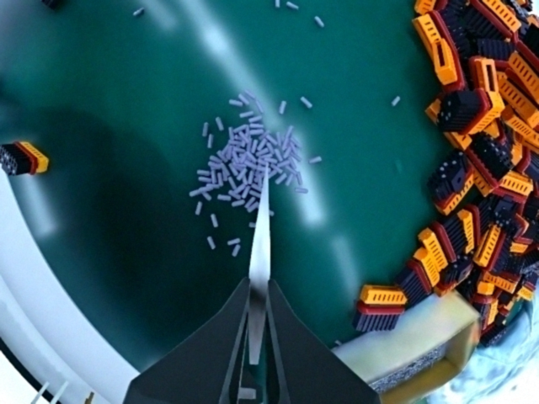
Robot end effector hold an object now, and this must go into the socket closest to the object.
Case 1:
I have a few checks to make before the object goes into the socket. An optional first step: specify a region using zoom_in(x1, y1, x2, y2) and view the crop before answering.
zoom_in(200, 304, 300, 404)
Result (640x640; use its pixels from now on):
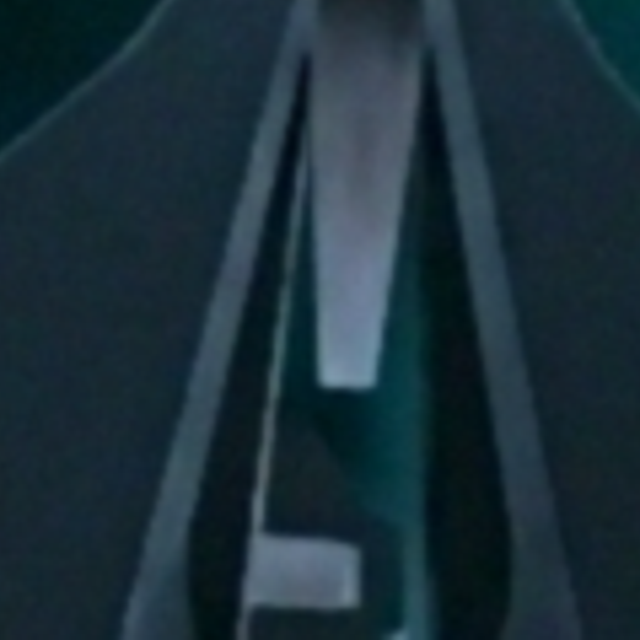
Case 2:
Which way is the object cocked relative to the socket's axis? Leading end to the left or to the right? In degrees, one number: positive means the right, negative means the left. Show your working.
Leading end at [346, 381]
50 mm back along its center line: [367, 36]
If it were straight, that would be at [404, 4]
The difference has a component of 31.8 px to the left
At about 12.63 px/mm, that's 31.8 / 12.63 = 2.5 mm
Its rear end leans asin(2.5 / 50) = 3° that way, so its leading end points to the right
So: 3
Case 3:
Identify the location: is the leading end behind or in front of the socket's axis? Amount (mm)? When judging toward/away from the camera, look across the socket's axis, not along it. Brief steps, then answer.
Leading end at [346, 381], socket at [288, 571]
Gap along the axis ≈ 32.1 mm
Pushed straight in, it lands at [321, 542]
Its miss has a component of 32.8 px away from the viewer
Scale that way ≈ 6.93 px/mm
Offset = 32.8 / 6.93 = 4.7 mm
So: Behind, 4.7 mm
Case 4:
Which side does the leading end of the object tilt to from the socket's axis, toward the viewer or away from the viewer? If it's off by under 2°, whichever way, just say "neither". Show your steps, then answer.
Leading end at [346, 381]
50 mm back along its center line: [367, 36]
If it were straight, that would be at [404, 4]
The difference has a component of 33.7 px toward the viewer
At about 7.44 px/mm, that's 33.7 / 7.44 = 4.5 mm
Its rear end leans asin(4.5 / 50) = 5° that way, so its leading end points away from the viewer
So: Away
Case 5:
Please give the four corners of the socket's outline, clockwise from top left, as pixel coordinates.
[228, 535], [350, 546], [349, 606], [223, 595]
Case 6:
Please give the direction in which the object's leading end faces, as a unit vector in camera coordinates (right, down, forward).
[-0.07, 0.95, 0.30]
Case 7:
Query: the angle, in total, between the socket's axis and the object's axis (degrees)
6°
